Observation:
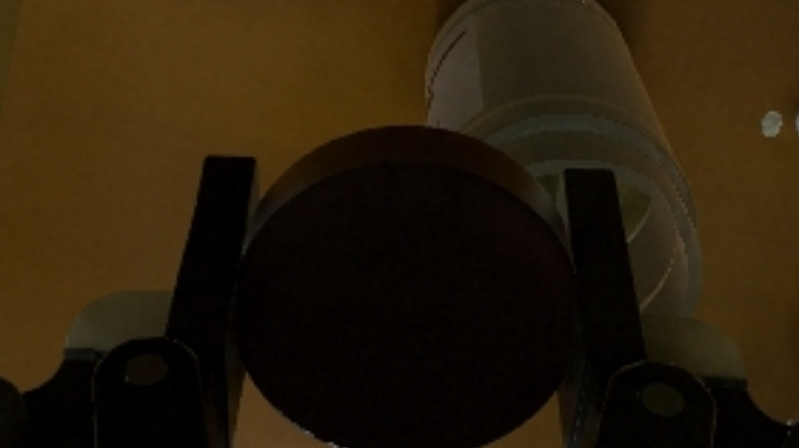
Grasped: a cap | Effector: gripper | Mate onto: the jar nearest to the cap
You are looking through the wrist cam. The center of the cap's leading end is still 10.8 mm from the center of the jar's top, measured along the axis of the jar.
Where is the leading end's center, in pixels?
(406,275)
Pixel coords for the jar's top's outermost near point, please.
(561,157)
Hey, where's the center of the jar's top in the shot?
(566,280)
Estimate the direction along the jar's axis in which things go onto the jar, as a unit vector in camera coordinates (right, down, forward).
[0.06, -0.43, 0.90]
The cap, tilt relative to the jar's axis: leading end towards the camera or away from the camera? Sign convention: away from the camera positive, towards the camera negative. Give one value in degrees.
-1
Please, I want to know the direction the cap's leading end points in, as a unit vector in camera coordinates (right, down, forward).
[0.04, -0.45, 0.89]
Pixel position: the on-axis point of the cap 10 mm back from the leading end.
(405,315)
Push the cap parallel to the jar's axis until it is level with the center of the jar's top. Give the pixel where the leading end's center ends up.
(408,238)
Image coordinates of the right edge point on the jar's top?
(704,271)
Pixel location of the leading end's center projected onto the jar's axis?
(574,320)
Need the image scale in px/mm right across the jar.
7.1
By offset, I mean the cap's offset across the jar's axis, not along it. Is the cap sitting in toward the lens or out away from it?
in
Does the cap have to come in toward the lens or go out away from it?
out
